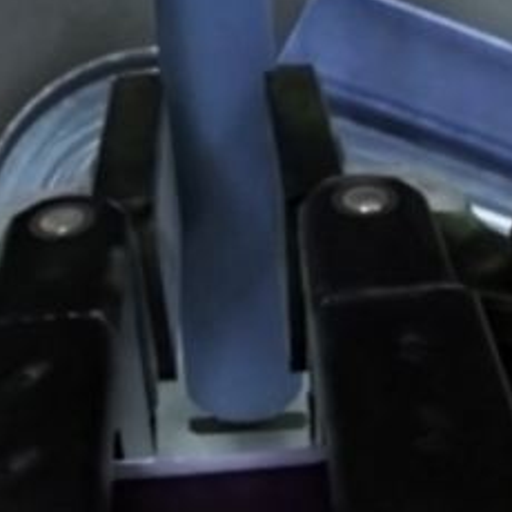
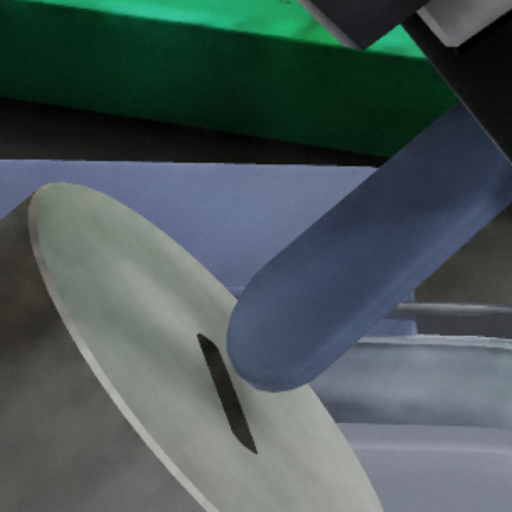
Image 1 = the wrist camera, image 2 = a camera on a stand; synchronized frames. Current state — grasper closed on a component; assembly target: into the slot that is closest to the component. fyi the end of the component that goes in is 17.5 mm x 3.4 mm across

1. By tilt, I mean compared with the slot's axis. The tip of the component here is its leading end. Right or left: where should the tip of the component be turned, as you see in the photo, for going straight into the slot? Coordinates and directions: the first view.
left
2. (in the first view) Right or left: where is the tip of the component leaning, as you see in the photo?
right
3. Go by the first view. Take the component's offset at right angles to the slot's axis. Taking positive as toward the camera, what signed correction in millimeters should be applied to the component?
-1.6 mm
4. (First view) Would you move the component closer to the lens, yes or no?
No
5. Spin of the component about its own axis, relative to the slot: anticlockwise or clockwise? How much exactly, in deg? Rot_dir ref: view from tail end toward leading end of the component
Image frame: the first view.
Clockwise, 1 deg
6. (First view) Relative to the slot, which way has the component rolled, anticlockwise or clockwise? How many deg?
Clockwise, 1 deg
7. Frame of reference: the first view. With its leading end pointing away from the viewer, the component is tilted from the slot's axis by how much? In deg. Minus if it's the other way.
-1
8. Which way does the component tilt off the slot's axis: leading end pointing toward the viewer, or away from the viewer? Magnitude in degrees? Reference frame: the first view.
Toward, 1 deg
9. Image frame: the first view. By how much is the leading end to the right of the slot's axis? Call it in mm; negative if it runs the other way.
0.0
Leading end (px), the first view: (248,417)
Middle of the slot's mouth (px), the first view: (248,423)
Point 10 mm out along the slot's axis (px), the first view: (247,373)
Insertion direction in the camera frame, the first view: [0.02, 0.78, 0.63]
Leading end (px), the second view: (235,368)
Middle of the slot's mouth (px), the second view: (226,391)
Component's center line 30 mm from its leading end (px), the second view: (457,181)
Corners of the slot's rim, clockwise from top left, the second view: (193,327), (218,346), (260,457), (234,439)
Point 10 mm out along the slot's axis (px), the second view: (299,332)
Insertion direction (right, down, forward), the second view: [-0.78, 0.62, 0.13]
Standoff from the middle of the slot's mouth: 2.6 mm
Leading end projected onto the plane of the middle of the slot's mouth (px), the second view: (216,383)
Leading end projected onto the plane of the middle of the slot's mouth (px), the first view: (248,430)
